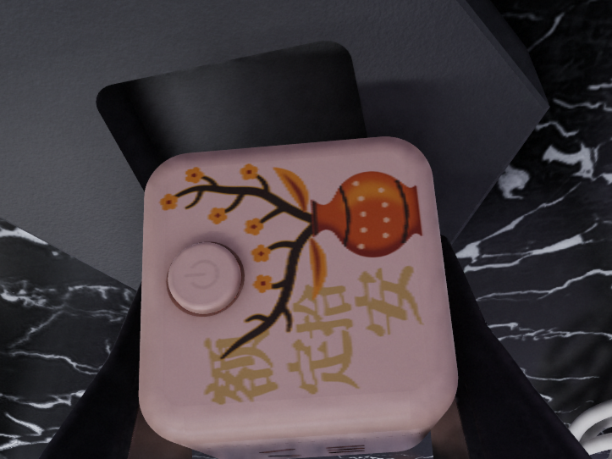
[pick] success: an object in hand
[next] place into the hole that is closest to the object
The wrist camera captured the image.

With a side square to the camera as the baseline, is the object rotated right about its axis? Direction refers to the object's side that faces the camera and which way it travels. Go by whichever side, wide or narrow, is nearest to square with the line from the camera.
no
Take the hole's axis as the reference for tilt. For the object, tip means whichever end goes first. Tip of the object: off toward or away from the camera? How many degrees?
Toward, 20°
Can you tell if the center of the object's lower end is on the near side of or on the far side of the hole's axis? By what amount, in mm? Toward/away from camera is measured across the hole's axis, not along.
1 mm to the near side
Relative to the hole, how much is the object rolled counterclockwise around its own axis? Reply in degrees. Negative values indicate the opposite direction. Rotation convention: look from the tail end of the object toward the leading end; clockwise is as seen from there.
-7
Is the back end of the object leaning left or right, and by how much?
Right, 3°
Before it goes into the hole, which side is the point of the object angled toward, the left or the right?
It's angled toward the left.
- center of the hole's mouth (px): [251, 163]
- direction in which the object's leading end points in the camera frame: [-0.06, -0.94, 0.34]
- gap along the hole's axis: 12 mm
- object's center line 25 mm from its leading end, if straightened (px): [297, 280]
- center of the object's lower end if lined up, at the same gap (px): [250, 198]
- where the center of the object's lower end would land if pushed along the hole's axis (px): [295, 162]
